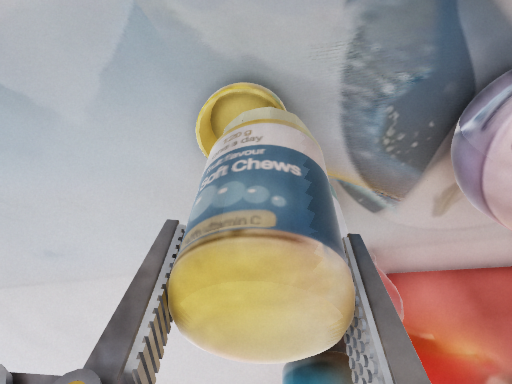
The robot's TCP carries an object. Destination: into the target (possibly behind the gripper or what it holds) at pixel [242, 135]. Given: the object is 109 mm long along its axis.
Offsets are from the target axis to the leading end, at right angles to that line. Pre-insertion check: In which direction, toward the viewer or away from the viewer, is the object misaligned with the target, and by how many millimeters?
Toward the viewer, 1.9 mm

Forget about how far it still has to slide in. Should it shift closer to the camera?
No

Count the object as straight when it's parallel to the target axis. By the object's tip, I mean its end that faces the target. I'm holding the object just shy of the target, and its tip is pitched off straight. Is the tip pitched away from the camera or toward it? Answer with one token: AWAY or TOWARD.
TOWARD

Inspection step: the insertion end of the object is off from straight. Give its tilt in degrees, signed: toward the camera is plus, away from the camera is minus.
5°

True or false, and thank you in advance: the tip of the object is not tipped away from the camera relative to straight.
True

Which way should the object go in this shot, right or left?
It should go left.
